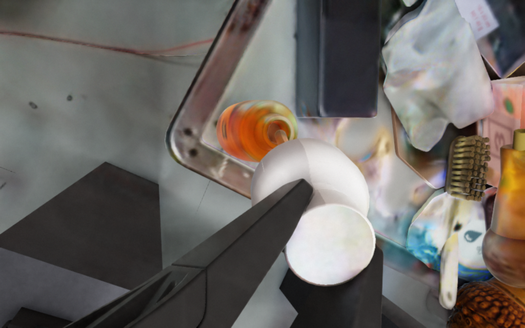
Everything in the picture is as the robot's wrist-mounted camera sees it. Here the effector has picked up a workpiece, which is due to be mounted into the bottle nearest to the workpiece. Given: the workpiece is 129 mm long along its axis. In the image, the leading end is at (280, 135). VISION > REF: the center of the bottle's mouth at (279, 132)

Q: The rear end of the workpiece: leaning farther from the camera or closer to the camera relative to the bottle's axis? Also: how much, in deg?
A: closer, 13 degrees

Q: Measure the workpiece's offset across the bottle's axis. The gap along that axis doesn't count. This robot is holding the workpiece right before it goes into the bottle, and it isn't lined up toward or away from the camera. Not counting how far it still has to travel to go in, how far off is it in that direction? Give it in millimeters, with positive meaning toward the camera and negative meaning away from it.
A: +2 mm

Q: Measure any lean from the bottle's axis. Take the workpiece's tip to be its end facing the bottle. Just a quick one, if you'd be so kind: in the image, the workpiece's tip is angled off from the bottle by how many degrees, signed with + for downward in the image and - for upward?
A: -10°
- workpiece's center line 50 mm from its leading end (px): (290, 156)
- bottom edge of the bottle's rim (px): (278, 144)
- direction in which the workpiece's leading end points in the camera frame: [-0.05, -0.27, 0.96]
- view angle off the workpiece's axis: 12 degrees
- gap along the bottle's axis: 7 mm
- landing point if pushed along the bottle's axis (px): (276, 134)
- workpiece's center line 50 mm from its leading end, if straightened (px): (316, 137)
